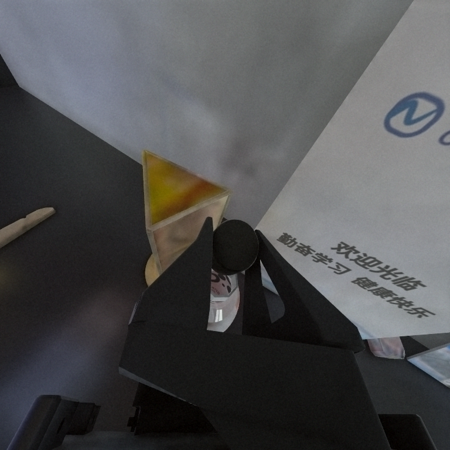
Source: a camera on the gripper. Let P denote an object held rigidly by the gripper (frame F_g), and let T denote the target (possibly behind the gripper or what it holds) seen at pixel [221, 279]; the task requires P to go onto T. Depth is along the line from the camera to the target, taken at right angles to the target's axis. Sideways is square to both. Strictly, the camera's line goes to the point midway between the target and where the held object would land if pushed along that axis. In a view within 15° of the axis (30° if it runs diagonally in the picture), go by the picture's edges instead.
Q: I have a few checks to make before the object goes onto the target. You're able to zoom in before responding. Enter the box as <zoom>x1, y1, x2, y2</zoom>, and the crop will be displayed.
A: <zoom>180, 200, 290, 310</zoom>
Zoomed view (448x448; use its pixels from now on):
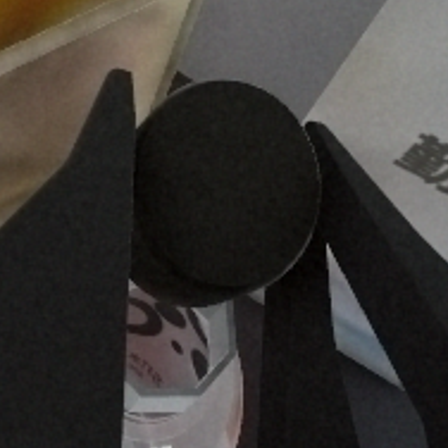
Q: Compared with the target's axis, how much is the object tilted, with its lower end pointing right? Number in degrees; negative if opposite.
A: -11
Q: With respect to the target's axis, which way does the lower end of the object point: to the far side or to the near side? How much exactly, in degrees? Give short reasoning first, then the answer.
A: Lower end at [195, 203]
10 mm back along its center line: [216, 190]
If it were straight, that would be at [211, 175]
The difference has a component of 9.3 px to the near side
At about 5.69 px/mm, that's 9.3 / 5.69 = 1.6 mm
Its top leans asin(1.6 / 10) = 9° that way, so its lower end points to the far side
=> 9 degrees to the far side
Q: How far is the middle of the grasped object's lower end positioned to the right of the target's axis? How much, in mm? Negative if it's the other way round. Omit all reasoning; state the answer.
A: -6.7
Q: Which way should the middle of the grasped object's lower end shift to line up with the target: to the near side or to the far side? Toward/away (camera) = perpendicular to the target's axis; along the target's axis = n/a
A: near side
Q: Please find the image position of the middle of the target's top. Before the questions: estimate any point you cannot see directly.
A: [167, 324]
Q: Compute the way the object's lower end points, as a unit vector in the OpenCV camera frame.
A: [-0.30, 0.31, 0.90]
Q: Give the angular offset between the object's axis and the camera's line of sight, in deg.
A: 22
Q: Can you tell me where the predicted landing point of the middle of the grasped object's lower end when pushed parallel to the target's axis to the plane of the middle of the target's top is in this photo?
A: [161, 265]
